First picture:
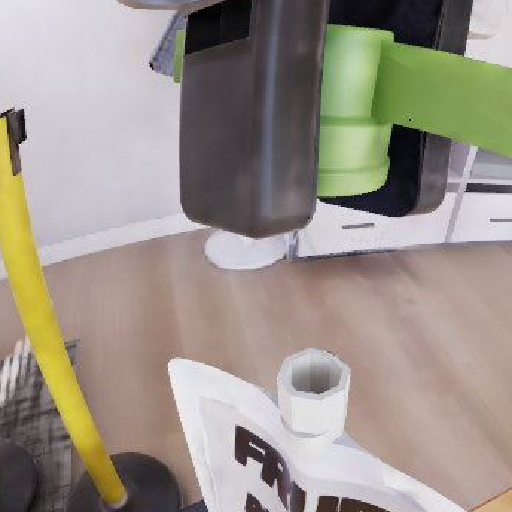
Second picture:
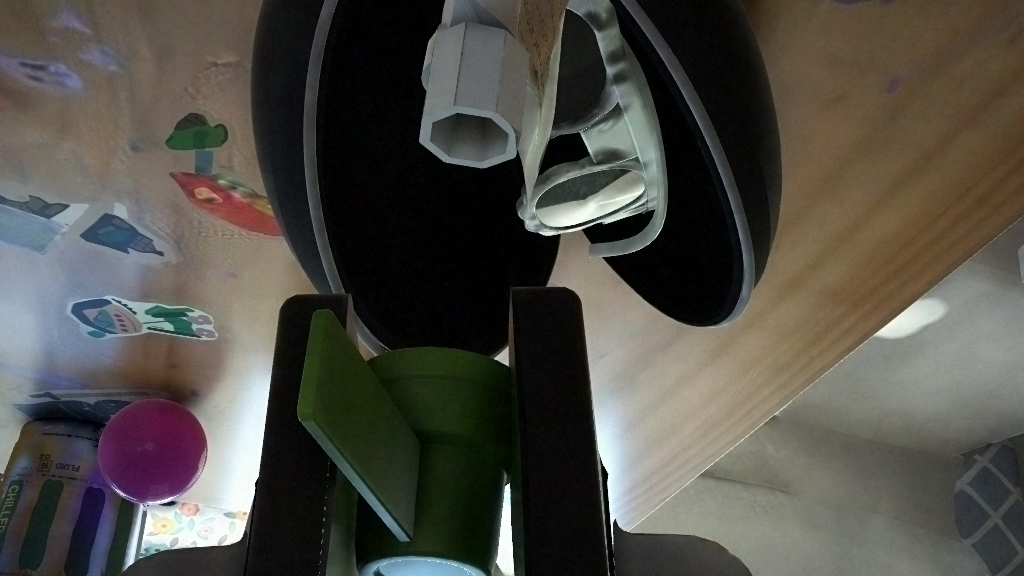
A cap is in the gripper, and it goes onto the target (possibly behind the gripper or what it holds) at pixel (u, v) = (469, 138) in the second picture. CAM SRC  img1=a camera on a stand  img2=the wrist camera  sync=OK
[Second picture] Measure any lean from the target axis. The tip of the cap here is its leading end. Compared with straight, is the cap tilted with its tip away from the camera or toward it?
It's tilted with its tip away from the camera.

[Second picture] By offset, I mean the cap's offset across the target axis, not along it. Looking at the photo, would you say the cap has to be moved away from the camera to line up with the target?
Yes

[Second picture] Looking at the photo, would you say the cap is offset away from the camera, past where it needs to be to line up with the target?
No

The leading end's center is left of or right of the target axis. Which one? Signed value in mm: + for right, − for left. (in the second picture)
0.3
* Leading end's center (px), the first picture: (317, 175)
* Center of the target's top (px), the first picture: (314, 373)
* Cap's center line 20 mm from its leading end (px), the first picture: (339, 24)
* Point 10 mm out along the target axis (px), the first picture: (316, 326)
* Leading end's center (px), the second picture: (440, 386)
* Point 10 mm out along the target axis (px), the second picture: (460, 210)
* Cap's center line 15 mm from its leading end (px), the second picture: (426, 526)
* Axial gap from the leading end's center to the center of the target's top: 33.4 mm
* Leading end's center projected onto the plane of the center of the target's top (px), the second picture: (474, 121)
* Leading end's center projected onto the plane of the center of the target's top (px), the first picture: (304, 360)

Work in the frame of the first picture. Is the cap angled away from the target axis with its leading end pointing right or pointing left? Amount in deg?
Right, 1°

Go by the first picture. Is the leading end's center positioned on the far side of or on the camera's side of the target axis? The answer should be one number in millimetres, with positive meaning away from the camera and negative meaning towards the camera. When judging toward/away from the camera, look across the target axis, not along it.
3.0
